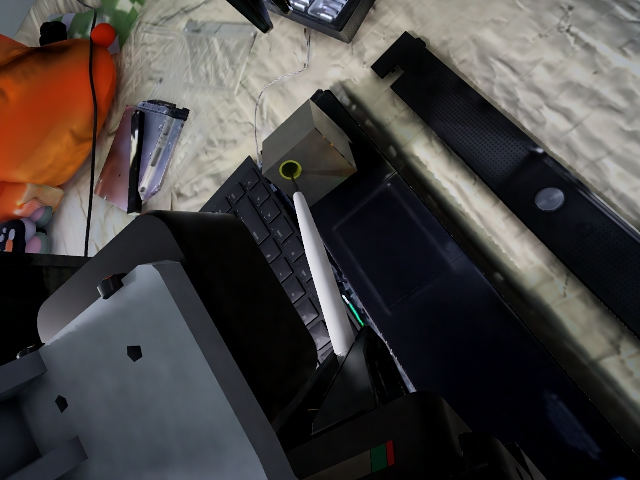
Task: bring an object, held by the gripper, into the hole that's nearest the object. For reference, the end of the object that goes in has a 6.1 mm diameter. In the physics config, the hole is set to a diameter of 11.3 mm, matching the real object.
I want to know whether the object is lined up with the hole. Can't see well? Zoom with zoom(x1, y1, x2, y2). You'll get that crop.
zoom(240, 120, 340, 220)
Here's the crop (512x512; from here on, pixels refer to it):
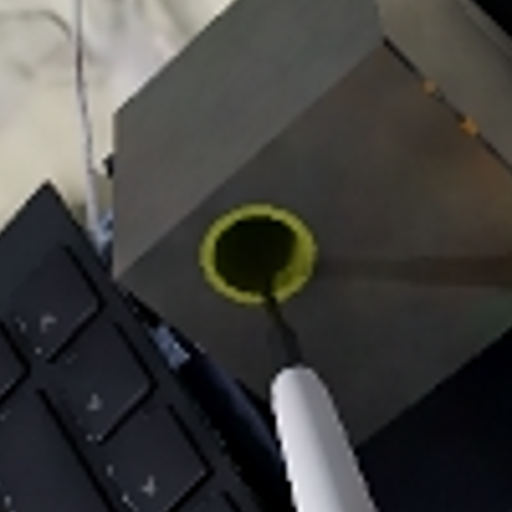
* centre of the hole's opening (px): x=258, y=256
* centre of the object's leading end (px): x=261, y=274
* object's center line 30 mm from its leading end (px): x=316, y=449
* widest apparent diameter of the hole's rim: 91 px
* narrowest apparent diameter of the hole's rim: 78 px
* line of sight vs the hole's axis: 32°
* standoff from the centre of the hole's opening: 1.6 mm
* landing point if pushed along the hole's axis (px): x=261, y=267

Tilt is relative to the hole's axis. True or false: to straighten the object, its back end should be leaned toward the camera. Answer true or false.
true

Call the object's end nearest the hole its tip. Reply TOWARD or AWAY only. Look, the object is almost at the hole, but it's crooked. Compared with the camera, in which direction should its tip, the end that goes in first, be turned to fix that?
AWAY

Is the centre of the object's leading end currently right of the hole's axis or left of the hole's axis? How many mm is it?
right, 0.2 mm

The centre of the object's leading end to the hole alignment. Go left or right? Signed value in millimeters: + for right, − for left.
-0.2

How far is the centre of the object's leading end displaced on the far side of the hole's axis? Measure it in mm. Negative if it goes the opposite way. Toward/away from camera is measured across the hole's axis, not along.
+1.7

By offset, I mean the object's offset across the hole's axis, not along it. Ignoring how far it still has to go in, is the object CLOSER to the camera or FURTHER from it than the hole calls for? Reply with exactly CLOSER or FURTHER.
FURTHER

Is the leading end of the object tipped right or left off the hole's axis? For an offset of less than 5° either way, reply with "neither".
left

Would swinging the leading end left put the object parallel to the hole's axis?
no
